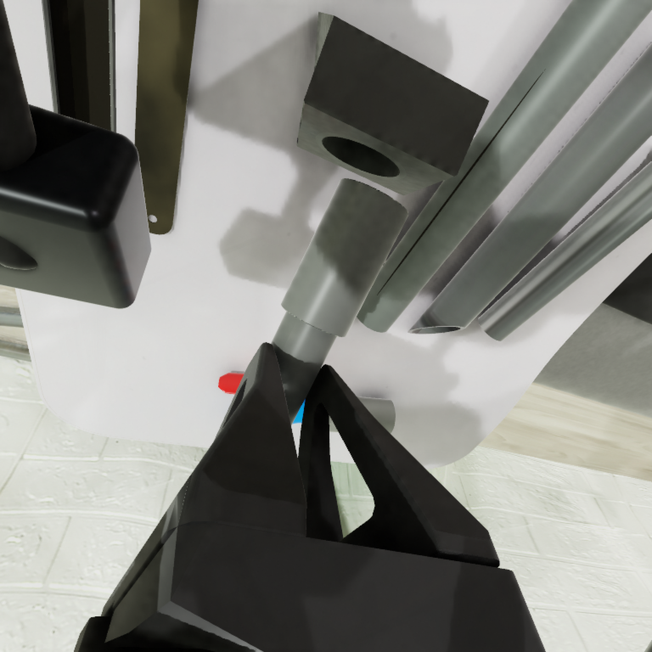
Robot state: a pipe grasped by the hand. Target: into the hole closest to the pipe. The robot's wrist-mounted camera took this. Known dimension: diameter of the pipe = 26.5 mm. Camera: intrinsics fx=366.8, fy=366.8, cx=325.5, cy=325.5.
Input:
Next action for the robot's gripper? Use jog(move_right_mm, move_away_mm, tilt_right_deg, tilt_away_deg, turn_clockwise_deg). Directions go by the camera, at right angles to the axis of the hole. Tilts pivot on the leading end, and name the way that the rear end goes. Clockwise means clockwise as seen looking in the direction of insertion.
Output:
jog(-9.8, 10.2, 5, 0, 0)
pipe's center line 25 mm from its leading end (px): [341, 263]
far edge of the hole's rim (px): [357, 168]
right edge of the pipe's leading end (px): [408, 215]
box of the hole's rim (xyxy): [321, 136, 399, 177]
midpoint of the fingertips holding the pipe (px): [290, 364]
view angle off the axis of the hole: 74.7 degrees
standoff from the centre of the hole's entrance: 13 mm
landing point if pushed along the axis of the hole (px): [389, 160]
